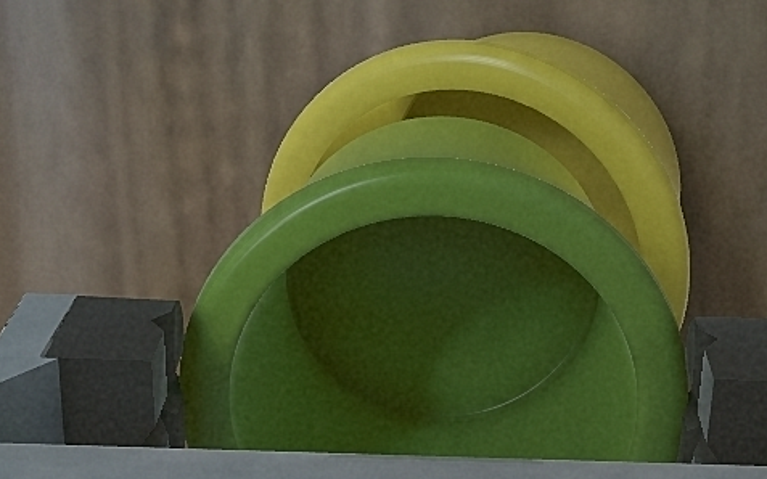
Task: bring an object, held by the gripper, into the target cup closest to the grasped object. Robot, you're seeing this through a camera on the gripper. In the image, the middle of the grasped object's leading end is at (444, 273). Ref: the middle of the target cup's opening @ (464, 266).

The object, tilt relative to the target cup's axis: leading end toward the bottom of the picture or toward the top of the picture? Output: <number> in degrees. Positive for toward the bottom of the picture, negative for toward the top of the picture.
-0.9
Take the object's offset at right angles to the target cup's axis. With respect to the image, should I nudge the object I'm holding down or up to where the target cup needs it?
down
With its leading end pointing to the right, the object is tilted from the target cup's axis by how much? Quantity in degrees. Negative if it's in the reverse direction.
-14.7
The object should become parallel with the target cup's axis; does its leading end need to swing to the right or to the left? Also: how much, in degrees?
right, 14.7°
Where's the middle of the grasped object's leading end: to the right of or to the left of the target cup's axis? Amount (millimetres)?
left, 0.4 mm
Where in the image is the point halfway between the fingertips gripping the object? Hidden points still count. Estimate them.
(435, 368)
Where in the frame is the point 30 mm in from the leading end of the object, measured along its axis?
(435, 383)
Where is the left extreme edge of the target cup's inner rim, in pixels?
(294, 250)
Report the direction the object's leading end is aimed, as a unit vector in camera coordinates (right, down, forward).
[-0.01, -0.42, 0.91]
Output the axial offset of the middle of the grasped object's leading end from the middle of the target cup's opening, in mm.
7.7 mm
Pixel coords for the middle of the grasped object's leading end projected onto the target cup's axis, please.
(447, 288)
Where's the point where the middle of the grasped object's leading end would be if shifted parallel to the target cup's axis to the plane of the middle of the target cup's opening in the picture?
(461, 252)
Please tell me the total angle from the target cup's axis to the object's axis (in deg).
14.7°
